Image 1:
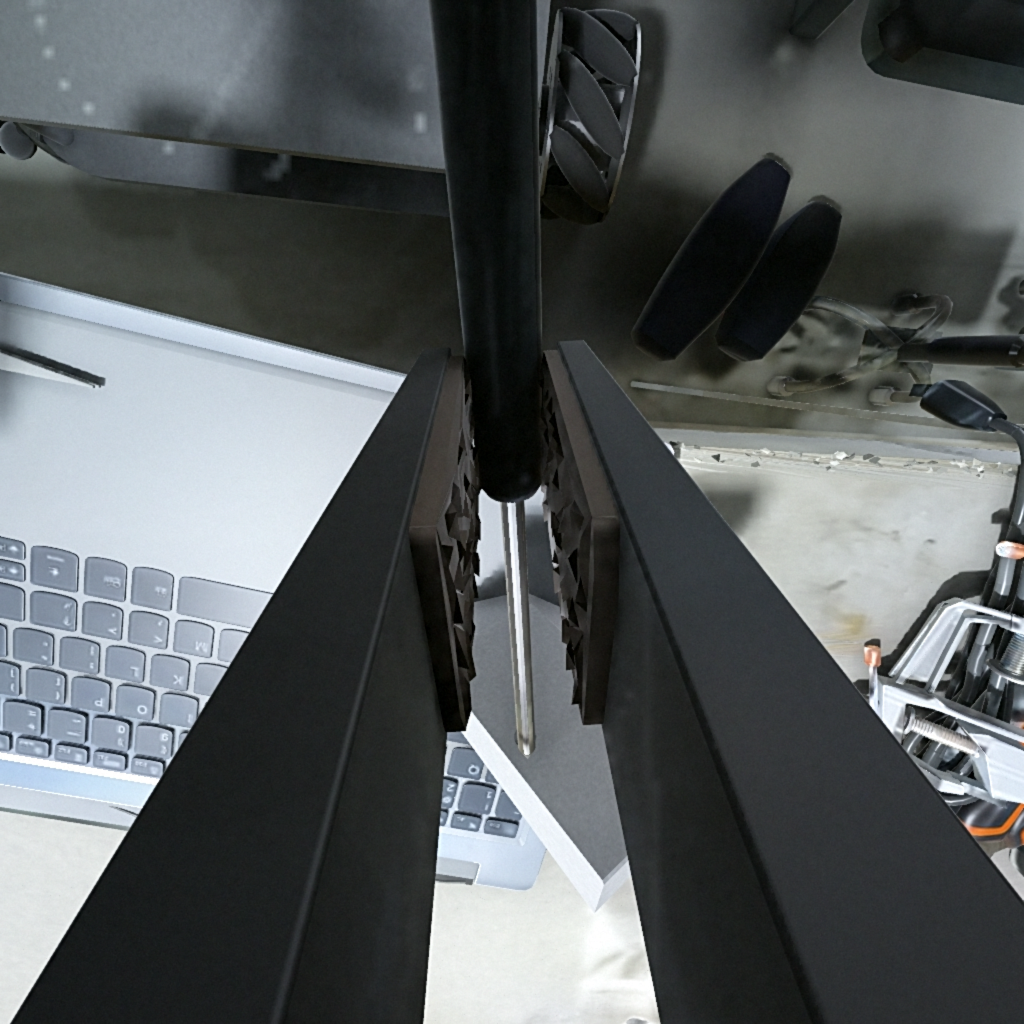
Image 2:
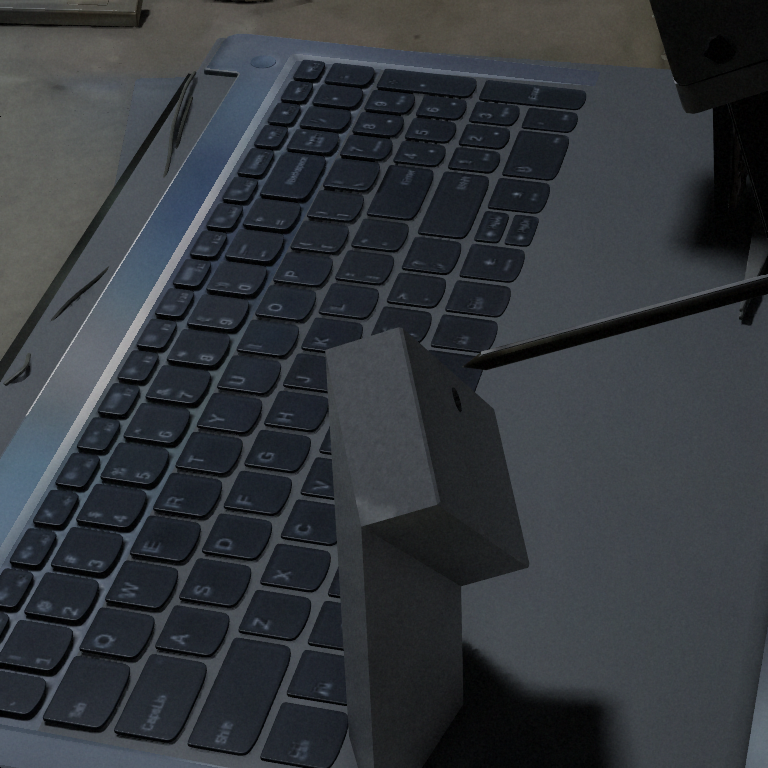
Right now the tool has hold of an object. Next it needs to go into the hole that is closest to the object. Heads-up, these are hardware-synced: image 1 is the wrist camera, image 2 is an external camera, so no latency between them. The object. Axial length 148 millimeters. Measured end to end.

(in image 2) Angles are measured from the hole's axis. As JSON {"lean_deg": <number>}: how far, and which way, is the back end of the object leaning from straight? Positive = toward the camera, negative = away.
{"lean_deg": -7}

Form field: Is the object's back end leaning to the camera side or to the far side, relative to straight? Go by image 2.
The back end leans 7° to the far side.

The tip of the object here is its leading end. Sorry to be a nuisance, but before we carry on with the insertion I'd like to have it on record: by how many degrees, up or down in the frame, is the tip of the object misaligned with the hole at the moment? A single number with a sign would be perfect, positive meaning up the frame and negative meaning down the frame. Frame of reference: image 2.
+2°

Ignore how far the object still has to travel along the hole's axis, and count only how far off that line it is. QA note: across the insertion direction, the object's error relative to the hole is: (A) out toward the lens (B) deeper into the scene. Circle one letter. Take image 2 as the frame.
A

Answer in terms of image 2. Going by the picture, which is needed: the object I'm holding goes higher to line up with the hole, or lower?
lower

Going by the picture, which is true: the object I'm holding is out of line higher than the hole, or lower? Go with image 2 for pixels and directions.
higher

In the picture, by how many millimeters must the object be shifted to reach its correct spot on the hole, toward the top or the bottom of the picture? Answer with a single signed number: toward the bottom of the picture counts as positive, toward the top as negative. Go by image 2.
+6.4 mm
